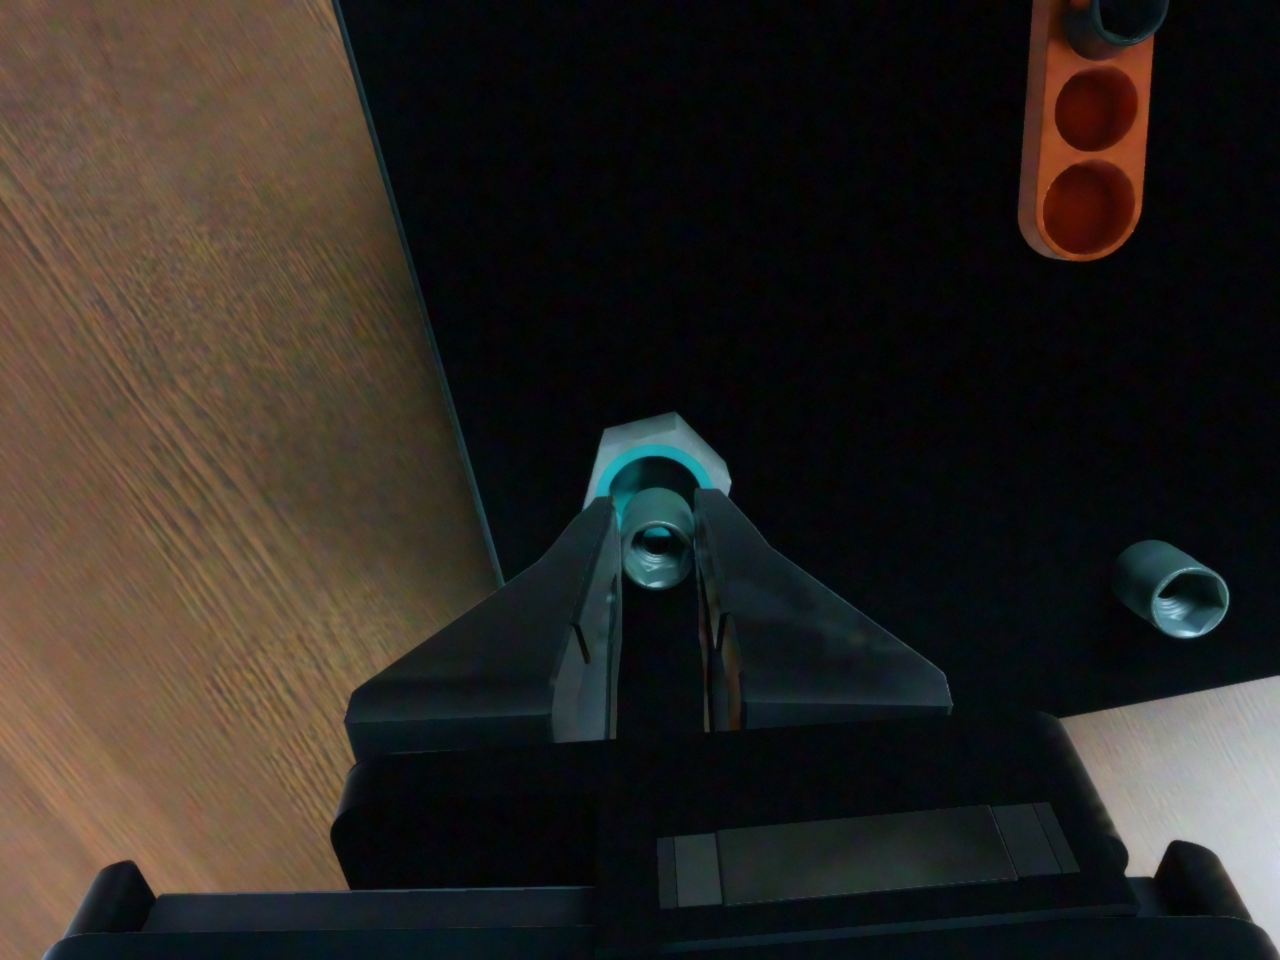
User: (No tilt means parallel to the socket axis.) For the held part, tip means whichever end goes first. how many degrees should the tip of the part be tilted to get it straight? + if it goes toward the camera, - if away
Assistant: -3°

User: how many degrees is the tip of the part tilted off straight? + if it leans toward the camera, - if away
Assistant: +3°

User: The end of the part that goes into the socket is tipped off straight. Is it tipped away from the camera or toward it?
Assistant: toward

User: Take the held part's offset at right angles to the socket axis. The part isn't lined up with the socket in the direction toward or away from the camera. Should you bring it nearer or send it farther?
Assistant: Nearer

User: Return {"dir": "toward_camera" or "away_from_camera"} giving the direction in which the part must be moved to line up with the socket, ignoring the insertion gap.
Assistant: {"dir": "toward_camera"}
